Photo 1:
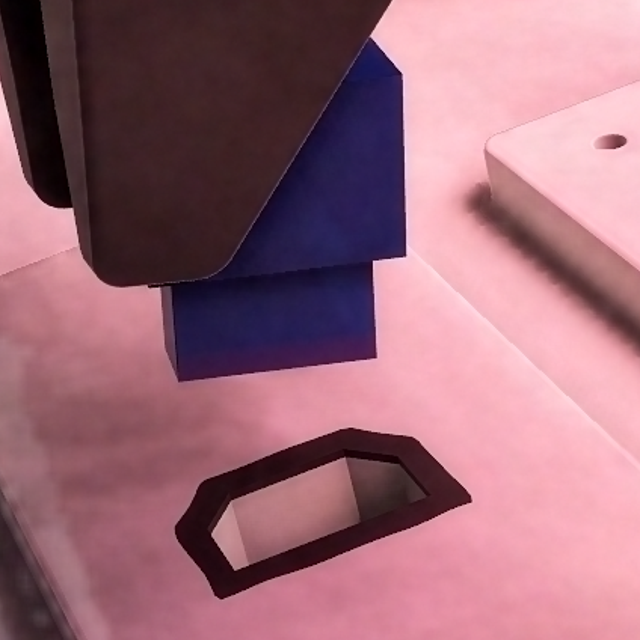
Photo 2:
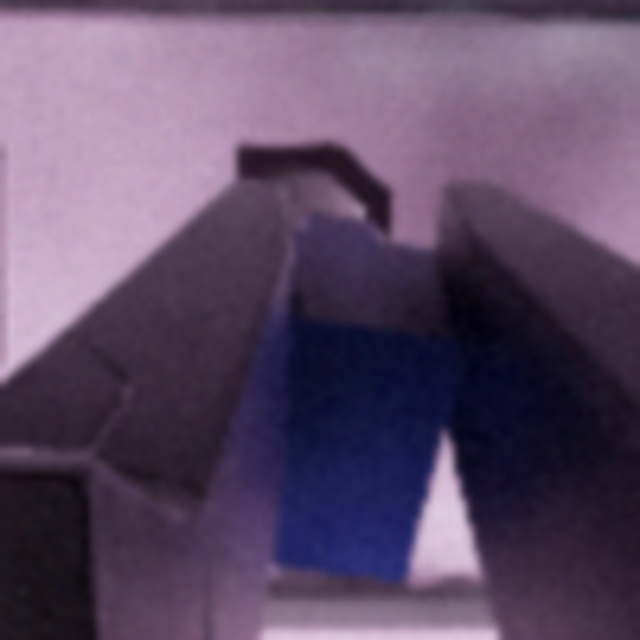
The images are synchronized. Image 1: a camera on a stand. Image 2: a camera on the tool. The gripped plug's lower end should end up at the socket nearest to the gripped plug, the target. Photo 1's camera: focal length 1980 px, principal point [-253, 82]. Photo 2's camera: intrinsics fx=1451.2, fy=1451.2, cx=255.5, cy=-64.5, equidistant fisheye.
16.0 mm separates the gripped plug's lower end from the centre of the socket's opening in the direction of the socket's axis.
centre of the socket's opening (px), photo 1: [308, 501]
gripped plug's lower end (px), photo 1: [266, 347]
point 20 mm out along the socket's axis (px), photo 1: [262, 319]
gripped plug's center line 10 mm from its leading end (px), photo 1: [260, 244]
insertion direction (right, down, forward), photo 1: [0.31, 0.86, 0.40]
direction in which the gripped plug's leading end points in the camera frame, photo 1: [0.14, 0.93, 0.35]
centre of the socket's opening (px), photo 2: [311, 262]
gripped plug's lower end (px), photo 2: [332, 303]
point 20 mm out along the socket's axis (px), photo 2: [314, 313]
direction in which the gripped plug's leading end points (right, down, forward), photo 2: [-0.01, -0.18, 0.98]
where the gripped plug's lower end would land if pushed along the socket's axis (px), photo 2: [328, 264]
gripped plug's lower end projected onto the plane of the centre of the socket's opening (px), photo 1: [302, 490]
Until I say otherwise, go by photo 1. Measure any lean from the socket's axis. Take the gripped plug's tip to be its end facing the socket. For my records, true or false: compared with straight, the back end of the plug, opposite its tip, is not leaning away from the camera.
False
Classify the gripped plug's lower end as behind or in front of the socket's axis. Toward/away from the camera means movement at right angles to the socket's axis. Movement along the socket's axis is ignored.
behind
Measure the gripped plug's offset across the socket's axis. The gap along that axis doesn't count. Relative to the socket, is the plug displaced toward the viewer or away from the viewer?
Away from the viewer
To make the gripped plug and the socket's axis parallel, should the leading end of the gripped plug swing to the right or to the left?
right
